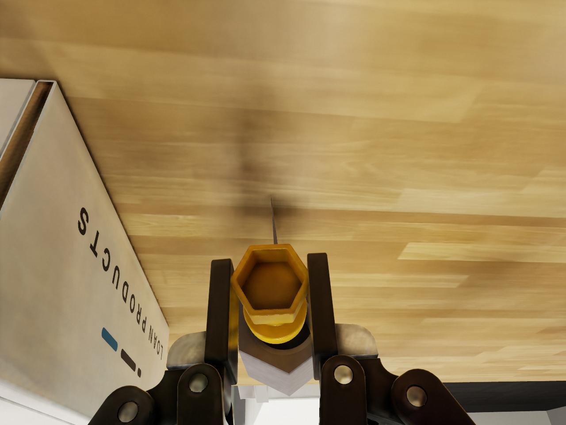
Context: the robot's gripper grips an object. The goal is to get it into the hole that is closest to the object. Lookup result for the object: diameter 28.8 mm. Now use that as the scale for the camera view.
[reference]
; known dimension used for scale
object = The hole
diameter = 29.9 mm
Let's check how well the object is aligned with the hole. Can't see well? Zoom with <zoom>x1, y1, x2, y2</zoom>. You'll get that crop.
<zoom>160, 170, 370, 380</zoom>
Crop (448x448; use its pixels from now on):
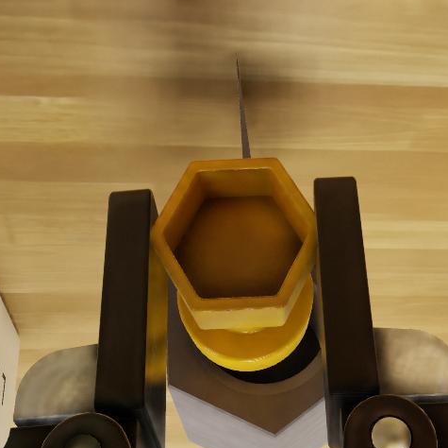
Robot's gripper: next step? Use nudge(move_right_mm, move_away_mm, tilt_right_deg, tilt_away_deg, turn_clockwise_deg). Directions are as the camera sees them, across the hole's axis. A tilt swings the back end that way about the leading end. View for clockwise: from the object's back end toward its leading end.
nudge(3.4, -1.5, 0, 10, 0)
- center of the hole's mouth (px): [263, 318]
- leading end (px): [247, 305]
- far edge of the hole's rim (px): [258, 258]
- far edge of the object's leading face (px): [243, 243]
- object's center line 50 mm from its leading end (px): [239, 253]
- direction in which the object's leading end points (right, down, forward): [0.01, 0.41, 0.91]
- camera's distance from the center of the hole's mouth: 20.6 cm
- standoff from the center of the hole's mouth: 5 mm
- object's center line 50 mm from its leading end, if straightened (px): [238, 208]
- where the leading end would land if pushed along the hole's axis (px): [247, 313]
